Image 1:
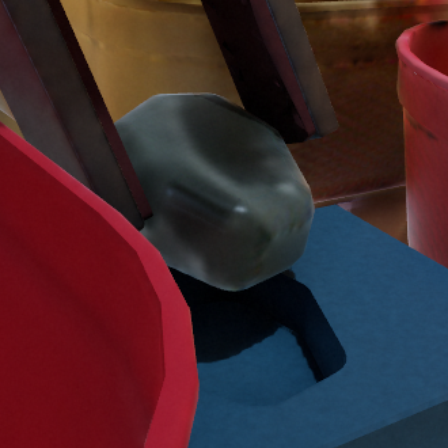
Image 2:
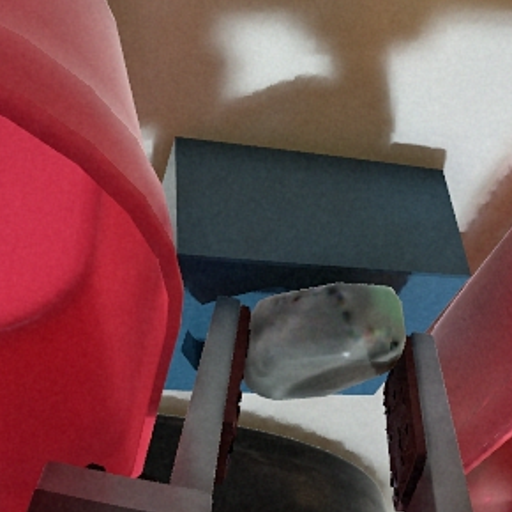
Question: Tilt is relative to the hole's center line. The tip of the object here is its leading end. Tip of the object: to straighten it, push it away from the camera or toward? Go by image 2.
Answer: Away
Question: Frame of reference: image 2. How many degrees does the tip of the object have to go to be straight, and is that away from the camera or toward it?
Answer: 11.8°, away from the camera
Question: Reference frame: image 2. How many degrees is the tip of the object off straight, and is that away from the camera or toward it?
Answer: 11.8°, toward the camera
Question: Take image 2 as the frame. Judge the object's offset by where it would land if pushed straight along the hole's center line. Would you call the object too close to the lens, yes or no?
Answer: Yes
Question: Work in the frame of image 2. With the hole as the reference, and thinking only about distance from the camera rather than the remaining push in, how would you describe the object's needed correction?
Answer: Further from the camera
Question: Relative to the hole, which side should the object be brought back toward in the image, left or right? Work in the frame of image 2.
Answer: Left
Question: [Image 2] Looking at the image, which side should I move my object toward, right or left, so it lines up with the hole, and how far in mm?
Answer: Left, 16 mm
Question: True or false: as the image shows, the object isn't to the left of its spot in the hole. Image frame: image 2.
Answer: True
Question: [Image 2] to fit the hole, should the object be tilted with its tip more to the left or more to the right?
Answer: left
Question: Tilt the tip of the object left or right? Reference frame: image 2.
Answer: Left
